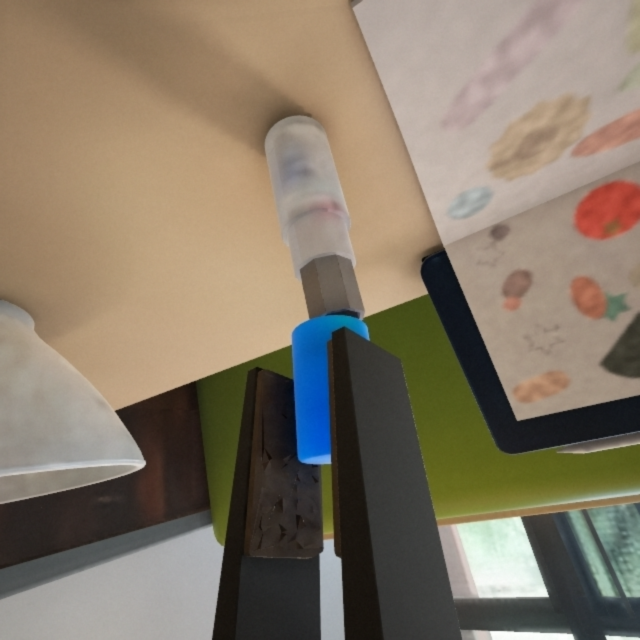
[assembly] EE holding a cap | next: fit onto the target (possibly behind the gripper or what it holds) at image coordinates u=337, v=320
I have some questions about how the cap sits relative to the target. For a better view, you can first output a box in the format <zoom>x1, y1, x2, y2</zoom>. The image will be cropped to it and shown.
<zoom>270, 260, 400, 390</zoom>
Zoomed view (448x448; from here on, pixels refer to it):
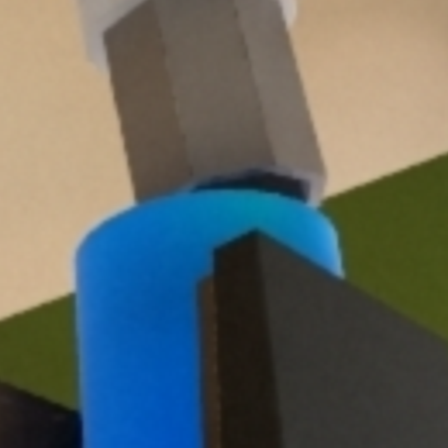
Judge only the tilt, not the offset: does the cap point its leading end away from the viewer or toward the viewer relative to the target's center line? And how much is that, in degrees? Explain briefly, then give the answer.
Leading end at (204, 252)
10 mm back along its center line: (216, 354)
If it were straight, that would be at (228, 356)
The difference has a component of 3.3 px toward the viewer
At about 2.86 px/mm, that's 3.3 / 2.86 = 1.2 mm
Its back end leans asin(1.2 / 10) = 7° that way, so its leading end points away from the viewer
Answer: away, 7°
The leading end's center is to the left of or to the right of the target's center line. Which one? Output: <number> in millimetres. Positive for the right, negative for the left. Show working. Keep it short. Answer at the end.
Leading end at (204, 252), target at (232, 209)
Gap along the axis ≈ 4.2 mm
Pushed straight on, it lands at (195, 211)
Its miss has a component of 36.6 px to the left
Scale that way ≈ 10.7 px/mm
Offset = 36.6 / 10.7 = 3.4 mm
Answer: -3.4
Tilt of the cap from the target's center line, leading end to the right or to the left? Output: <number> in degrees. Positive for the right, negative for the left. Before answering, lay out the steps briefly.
Leading end at (204, 252)
10 mm back along its center line: (216, 354)
If it were straight, that would be at (228, 356)
The difference has a component of 11.1 px to the left
At about 11.35 px/mm, that's 11.1 / 11.35 = 1.0 mm
Its back end leans asin(1.0 / 10) = 6° that way, so its leading end points to the right
Answer: 6
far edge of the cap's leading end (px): (216, 303)
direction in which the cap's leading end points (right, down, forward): [-0.08, -0.88, 0.47]
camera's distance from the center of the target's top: 11.5 cm
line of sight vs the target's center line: 69°
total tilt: 9°
